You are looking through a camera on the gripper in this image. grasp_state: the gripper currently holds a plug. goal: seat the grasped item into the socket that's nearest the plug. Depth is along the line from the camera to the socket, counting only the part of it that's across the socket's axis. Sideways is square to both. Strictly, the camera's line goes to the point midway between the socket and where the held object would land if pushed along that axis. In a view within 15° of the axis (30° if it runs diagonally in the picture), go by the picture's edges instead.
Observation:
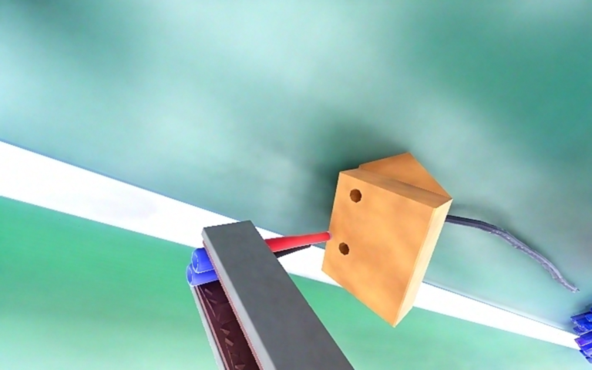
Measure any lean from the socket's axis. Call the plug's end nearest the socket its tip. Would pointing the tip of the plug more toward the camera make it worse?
No
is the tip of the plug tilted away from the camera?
yes
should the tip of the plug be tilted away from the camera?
no
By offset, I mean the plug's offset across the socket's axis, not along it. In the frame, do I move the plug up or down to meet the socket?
down
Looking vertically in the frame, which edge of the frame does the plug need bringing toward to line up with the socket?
The bottom edge
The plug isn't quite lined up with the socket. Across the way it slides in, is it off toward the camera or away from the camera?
away
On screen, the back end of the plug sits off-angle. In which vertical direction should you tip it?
Down
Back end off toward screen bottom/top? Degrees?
Toward screen top, 7°
